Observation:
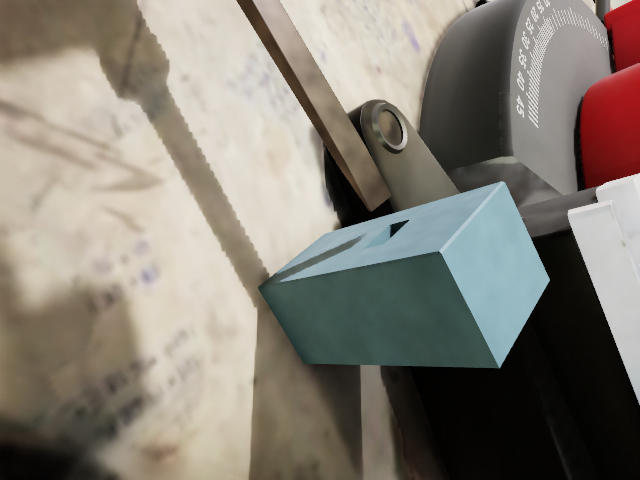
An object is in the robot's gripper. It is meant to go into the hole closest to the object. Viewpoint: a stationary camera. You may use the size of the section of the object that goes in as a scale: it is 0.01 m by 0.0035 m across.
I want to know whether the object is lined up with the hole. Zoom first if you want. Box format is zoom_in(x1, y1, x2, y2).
zoom_in(270, 90, 470, 290)
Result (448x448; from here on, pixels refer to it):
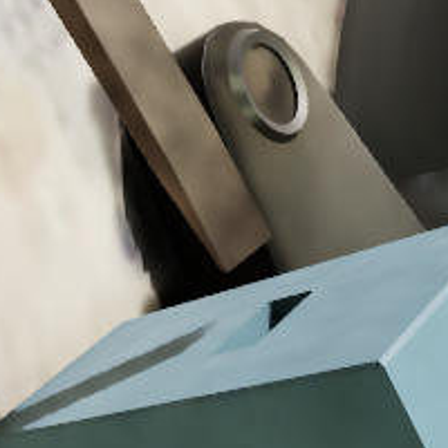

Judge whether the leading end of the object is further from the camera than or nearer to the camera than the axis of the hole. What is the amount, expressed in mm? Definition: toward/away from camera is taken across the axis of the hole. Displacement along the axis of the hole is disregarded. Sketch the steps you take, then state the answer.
Leading end at (248, 255), hole at (262, 322)
Gap along the axis ≈ 6.9 mm
Pushed straight in, it lands at (272, 300)
Its miss has a component of 14.2 px further from the camera
Scale that way ≈ 1.93 px/mm
Offset = 14.2 / 1.93 = 7.4 mm
Answer: 7.4 mm further

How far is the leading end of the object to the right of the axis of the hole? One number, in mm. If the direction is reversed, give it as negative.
2.4

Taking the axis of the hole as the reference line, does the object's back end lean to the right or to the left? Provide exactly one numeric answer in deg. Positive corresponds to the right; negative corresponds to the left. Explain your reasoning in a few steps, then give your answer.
Leading end at (248, 255)
30 mm back along its center line: (127, 54)
If it were straight, that would be at (139, 46)
The difference has a component of 14.3 px to the left
At about 8.04 px/mm, that's 14.3 / 8.04 = 1.8 mm
Its back end leans asin(1.8 / 30) = 3° that way, so its leading end points to the right
Answer: -3

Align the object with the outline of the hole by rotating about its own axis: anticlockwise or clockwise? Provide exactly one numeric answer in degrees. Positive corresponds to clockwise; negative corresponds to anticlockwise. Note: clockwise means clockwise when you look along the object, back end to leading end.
-6

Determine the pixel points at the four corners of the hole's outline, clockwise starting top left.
(208, 356), (268, 301), (315, 289), (255, 345)

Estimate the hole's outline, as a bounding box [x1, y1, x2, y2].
[208, 289, 315, 356]

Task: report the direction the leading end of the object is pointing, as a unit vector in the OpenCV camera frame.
[0.53, 0.84, 0.14]

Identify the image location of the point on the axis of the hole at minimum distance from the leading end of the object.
(237, 274)

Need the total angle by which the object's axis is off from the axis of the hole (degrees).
5
